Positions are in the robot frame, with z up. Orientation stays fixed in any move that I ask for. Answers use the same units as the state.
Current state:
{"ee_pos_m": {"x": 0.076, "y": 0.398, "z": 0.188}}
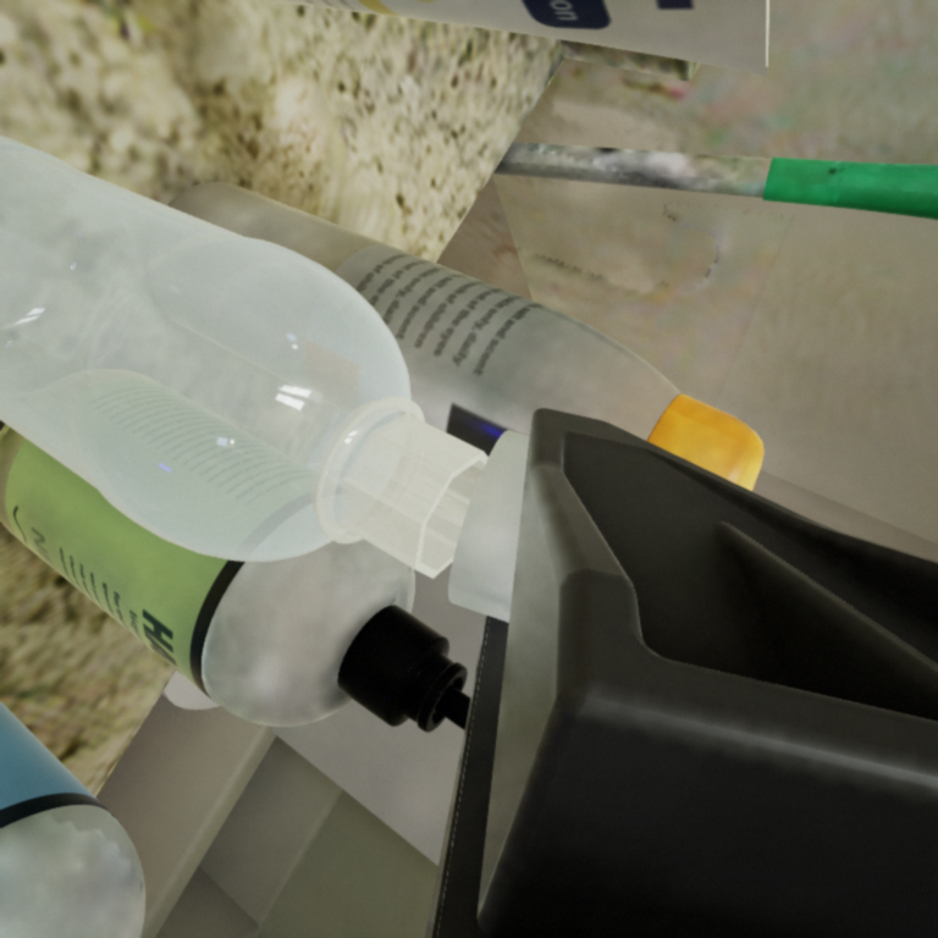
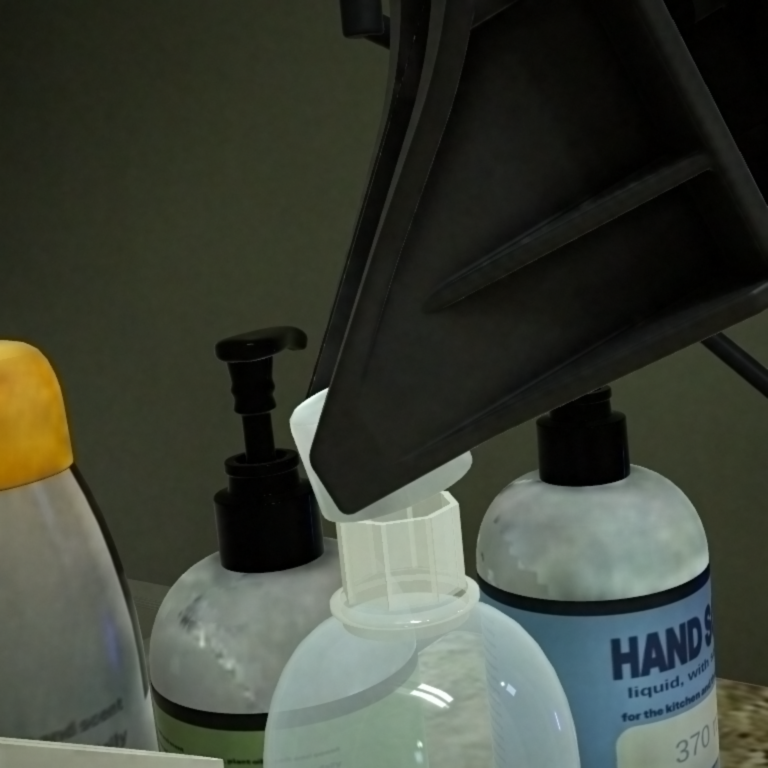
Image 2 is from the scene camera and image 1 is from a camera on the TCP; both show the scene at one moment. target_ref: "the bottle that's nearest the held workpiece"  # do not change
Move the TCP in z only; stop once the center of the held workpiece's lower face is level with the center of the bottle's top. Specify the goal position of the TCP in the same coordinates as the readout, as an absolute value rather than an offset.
{"x": 0.076, "y": 0.398, "z": 0.184}
